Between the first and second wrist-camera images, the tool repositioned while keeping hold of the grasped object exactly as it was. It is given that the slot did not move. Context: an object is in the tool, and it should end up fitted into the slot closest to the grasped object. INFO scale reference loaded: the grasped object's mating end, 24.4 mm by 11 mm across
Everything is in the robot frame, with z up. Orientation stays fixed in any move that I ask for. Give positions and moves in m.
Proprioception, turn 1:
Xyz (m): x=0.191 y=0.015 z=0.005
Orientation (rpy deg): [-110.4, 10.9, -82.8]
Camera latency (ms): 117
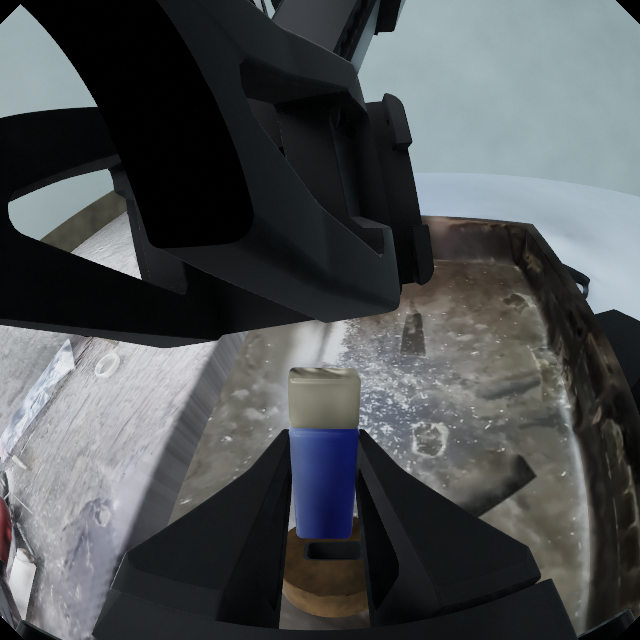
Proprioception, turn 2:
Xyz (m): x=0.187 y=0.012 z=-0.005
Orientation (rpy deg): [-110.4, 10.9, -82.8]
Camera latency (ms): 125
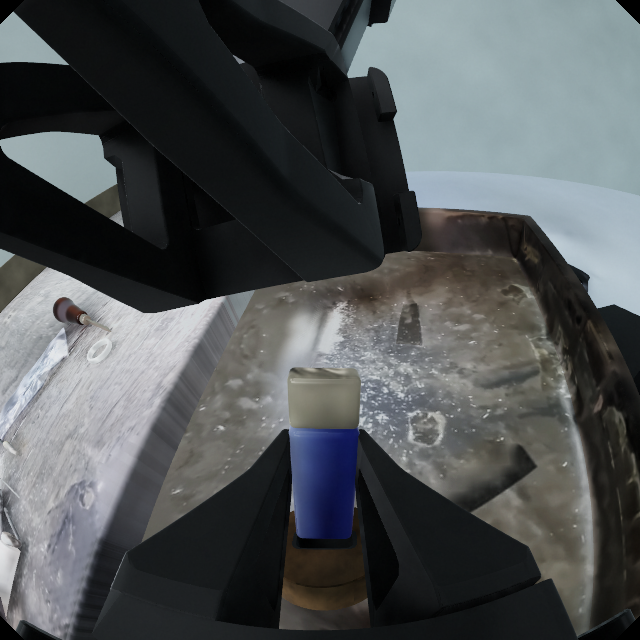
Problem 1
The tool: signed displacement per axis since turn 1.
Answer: x=-0.004 y=-0.003 z=-0.010

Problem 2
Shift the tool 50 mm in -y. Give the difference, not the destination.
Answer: x=0.000 y=-0.050 z=0.000
